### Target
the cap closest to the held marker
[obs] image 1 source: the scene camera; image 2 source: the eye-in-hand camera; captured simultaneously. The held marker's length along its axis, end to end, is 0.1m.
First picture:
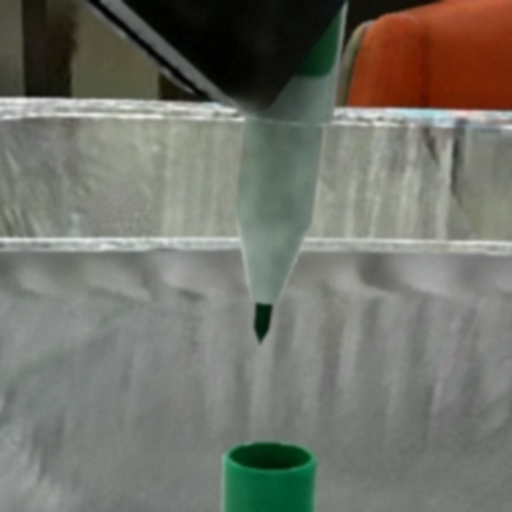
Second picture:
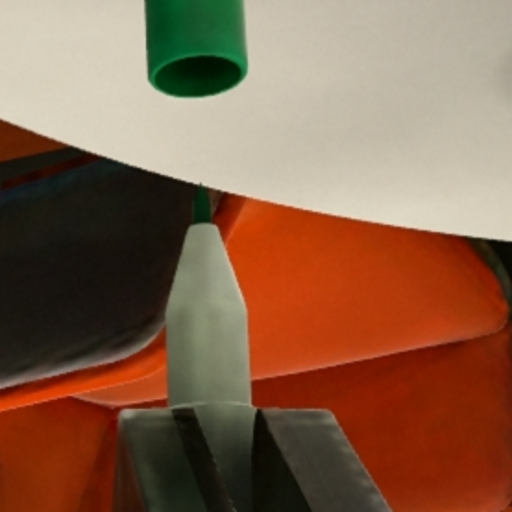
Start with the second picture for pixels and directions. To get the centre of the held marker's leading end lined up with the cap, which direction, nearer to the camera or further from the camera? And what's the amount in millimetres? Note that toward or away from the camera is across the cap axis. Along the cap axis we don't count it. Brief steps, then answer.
The second picture: leading end at [200, 181], cap at [197, 76]
The first picture: leading end at [259, 346], cap at [270, 456]
Let g be the gap along the axis, d the offset away from the second picture's camera, and s the offset to the right in the second picture
s ≈ -0.2 mm
In the second picture it looks 10.9 mm out along the axis: 0.89 g + 0.46 d = 10.9
In the first picture it looks -1.5 mm across the axis (right is positive): 0.83 d - 0.56 s = -1.5
Solving: g = 13.3 mm, d = -1.9 mm
Final answer: 1.9 mm further

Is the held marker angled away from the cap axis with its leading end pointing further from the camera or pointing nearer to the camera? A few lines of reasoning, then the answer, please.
If it were straight, the held marker would be seen about 66° from end-on
It's seen about 71° from end-on
Its rear end leans 71 - 66 = 5° further from the camera, so its leading end points nearer to the camera
Final answer: nearer
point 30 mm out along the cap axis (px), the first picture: [276, 192]
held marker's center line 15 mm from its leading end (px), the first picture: [274, 210]
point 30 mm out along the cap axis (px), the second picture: [210, 337]
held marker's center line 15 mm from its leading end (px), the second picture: [206, 319]
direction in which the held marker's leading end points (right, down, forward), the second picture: [0.00, -0.98, 0.18]
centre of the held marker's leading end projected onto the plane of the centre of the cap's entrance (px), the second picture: [195, 68]
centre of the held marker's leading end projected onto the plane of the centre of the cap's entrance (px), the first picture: [257, 459]

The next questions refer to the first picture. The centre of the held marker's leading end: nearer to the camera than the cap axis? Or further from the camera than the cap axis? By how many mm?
1.3 mm nearer
